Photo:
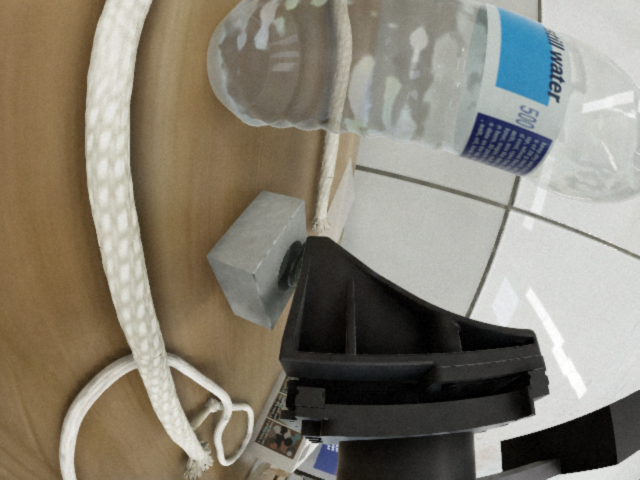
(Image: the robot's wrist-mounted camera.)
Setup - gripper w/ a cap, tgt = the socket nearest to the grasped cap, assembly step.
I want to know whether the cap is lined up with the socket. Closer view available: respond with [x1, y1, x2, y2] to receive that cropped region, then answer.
[240, 200, 370, 330]
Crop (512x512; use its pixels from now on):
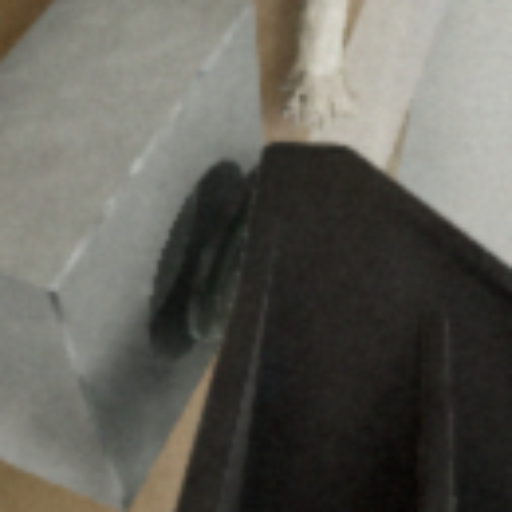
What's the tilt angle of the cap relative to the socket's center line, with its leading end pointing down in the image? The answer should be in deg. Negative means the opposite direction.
-7.1
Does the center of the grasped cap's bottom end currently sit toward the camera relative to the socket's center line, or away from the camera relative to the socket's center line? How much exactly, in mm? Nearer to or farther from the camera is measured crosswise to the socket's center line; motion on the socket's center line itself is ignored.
Away, 2 mm
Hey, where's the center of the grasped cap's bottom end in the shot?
(241, 242)
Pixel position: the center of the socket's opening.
(200, 261)
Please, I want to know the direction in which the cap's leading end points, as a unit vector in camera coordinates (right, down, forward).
[-0.89, -0.38, 0.26]
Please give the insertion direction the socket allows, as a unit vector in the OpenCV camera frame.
[-0.93, -0.26, 0.27]
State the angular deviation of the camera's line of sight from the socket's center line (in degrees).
70.1 deg
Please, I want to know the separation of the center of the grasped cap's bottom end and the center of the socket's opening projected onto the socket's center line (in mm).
5 mm
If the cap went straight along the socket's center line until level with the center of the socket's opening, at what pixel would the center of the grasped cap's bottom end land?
(213, 233)
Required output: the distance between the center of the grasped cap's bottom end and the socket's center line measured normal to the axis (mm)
5 mm
